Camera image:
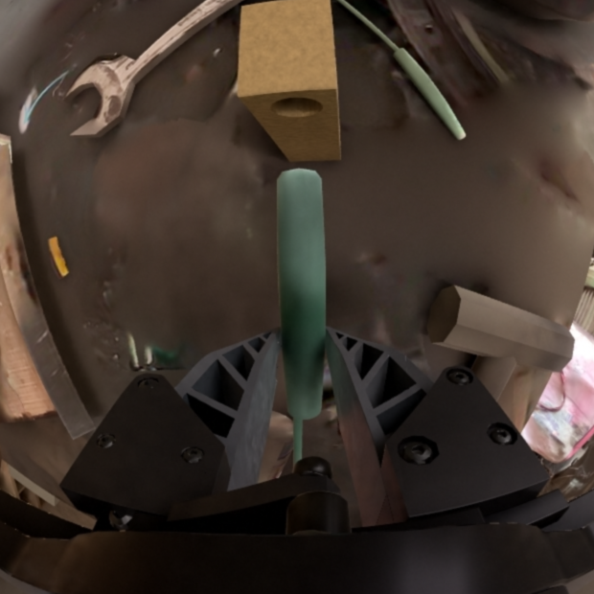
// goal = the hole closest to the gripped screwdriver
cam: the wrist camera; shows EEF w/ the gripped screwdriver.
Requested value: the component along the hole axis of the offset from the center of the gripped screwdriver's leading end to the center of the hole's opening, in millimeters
21

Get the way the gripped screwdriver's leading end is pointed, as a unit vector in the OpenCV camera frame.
[-0.03, -0.94, -0.33]

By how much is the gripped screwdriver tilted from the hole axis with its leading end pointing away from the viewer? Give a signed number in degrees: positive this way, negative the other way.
-9

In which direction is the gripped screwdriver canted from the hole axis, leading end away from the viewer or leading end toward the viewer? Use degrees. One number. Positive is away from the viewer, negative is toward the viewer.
-9

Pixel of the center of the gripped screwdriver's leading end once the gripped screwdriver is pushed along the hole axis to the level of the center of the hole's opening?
[297, 108]

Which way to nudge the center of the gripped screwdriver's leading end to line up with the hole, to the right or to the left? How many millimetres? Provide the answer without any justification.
0 mm

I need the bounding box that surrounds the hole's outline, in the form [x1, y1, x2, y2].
[270, 97, 322, 116]

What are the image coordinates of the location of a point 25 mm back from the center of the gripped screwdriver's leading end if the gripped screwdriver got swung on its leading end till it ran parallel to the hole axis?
[299, 246]

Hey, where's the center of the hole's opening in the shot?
[296, 107]

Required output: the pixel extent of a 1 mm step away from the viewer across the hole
1.2

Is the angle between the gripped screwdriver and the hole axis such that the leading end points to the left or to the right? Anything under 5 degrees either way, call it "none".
none

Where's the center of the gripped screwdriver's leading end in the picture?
[298, 168]

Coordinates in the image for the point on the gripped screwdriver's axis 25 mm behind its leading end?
[300, 245]
